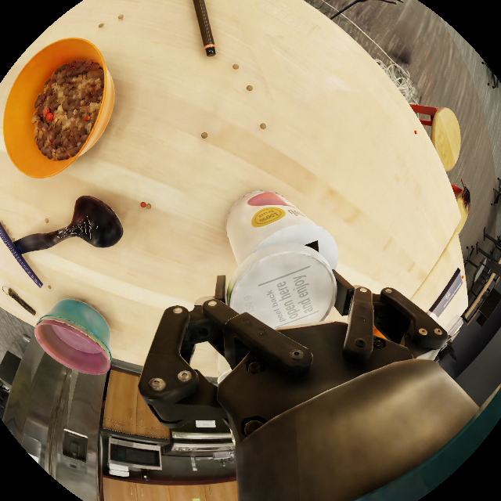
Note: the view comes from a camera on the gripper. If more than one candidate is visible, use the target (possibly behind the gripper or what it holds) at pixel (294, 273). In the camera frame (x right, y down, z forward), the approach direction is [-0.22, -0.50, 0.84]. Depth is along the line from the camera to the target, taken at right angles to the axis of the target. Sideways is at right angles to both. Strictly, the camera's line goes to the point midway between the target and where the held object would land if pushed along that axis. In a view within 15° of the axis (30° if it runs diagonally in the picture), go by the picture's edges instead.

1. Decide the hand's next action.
Tilt the held object's tail end 14 deg away from the viewer, pivoting on its leading end. Shift the held object 15.6 mm to the right and 4.8 mm toward the viewer. Then slide it straight on.
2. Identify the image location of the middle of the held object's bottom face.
[283, 296]
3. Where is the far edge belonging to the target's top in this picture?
[309, 301]
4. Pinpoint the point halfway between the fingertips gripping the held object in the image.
[275, 277]
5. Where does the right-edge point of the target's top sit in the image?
[337, 246]
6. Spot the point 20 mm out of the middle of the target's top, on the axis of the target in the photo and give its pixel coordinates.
[306, 291]
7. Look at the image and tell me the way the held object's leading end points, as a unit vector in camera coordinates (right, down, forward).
[-0.10, -0.32, 0.94]
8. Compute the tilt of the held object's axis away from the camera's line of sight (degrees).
34 deg
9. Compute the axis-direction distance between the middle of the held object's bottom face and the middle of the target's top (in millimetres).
9.6 mm
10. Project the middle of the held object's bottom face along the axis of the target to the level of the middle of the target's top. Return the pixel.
[278, 288]
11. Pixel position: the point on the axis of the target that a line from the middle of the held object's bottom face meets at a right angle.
[300, 281]
